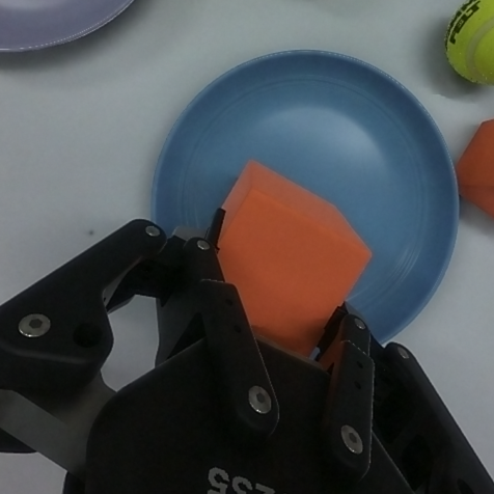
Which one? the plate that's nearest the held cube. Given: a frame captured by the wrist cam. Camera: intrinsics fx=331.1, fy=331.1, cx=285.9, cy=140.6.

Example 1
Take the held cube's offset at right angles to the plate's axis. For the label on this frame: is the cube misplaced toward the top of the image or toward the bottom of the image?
Bottom

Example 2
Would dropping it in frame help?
No

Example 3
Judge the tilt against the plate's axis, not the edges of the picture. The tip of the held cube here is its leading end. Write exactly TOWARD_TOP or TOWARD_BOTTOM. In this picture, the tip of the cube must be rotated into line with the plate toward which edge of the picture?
TOWARD_BOTTOM

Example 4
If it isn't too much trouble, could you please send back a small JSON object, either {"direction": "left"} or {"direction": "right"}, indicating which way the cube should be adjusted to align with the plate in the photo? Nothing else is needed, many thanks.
{"direction": "right"}

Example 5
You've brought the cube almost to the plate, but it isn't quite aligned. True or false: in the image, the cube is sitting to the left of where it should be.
True

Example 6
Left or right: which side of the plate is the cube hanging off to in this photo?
left
